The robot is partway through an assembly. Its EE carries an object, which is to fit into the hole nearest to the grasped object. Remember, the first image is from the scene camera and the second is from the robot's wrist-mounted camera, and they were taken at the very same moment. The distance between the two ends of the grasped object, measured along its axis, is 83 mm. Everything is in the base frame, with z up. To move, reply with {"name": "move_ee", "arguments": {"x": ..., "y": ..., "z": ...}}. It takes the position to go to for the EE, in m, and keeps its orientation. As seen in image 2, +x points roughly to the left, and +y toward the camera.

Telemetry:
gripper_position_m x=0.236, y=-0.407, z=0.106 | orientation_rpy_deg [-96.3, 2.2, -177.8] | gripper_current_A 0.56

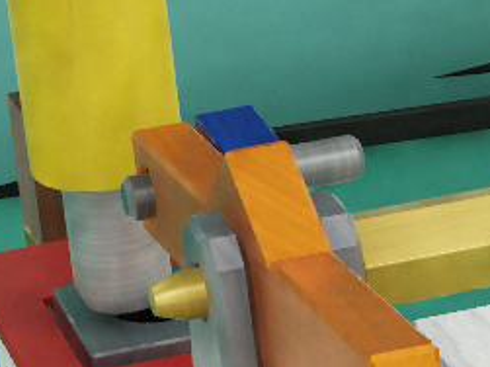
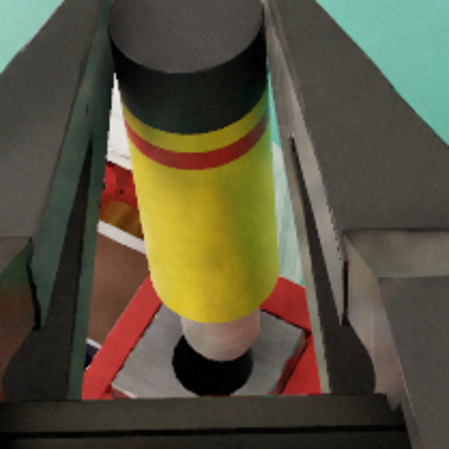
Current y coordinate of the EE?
-0.407
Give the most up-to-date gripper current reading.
0.56 A
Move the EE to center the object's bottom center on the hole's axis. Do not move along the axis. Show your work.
Now at x=0.236, y=-0.407, z=0.106
Move by x=0.002, y=0.004, z=0.000
x: 0.236 + 0.002 = 0.238
y: -0.407 + 0.004 = -0.403
z: 0.106 + 0.000 = 0.106
So: {"name": "move_ee", "arguments": {"x": 0.238, "y": -0.403, "z": 0.106}}
